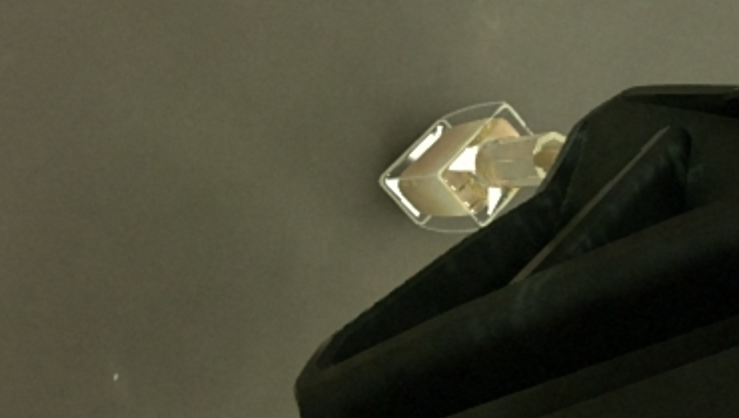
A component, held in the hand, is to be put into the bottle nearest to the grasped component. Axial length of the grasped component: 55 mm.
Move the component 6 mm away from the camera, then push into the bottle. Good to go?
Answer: No. Swing the component's tail end 5 degrees up in the image and 3 degrees away from the camera, pivoting on its leading end. Then make that move, and push it straight in.
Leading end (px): [536, 157]
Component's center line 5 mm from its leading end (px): [547, 158]
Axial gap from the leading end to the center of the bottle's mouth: 2 mm
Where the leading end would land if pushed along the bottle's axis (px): [530, 158]
